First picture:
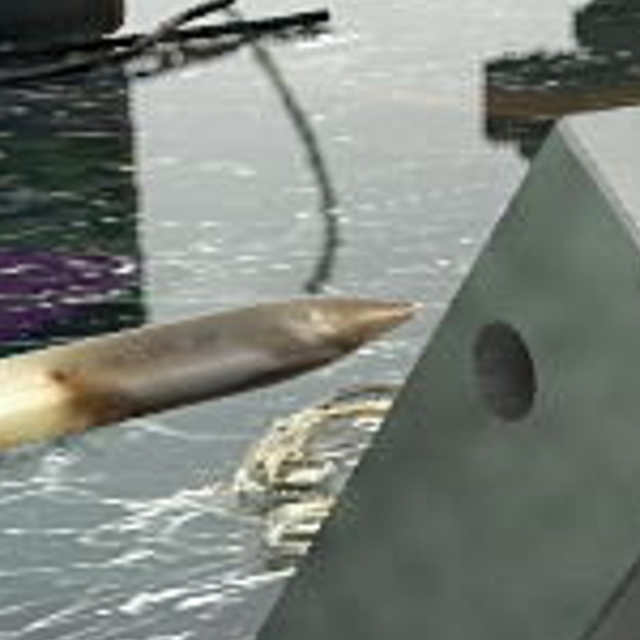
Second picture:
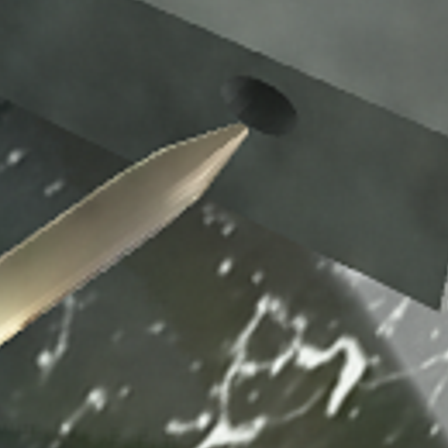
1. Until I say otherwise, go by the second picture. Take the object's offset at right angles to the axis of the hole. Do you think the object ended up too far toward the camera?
Yes
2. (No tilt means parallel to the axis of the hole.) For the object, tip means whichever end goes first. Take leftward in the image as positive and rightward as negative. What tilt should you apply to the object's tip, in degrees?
12°
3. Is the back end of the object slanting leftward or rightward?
It slants leftward.
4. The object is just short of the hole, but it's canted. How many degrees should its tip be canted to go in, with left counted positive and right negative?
+12°
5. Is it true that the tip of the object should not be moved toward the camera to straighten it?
No
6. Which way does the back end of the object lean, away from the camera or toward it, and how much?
Toward the camera, 2 degrees.
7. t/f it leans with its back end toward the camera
true
